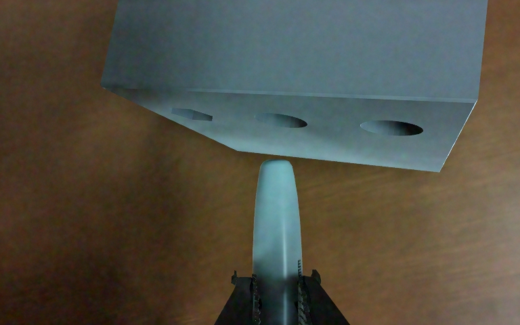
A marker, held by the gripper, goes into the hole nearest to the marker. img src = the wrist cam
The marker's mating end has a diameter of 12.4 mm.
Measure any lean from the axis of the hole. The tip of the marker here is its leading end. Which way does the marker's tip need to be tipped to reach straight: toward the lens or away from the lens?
Away from the lens, by 3°.

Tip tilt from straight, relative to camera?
3° toward the camera.

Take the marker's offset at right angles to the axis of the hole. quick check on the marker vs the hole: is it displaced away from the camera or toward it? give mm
toward the camera, 9 mm

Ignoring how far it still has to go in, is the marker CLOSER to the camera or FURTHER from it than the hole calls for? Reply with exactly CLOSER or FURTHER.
CLOSER

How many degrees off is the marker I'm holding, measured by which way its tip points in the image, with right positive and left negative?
-10°

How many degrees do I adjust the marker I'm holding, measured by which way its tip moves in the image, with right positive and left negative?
10°

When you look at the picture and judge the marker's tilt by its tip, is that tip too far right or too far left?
The tip is too far left.
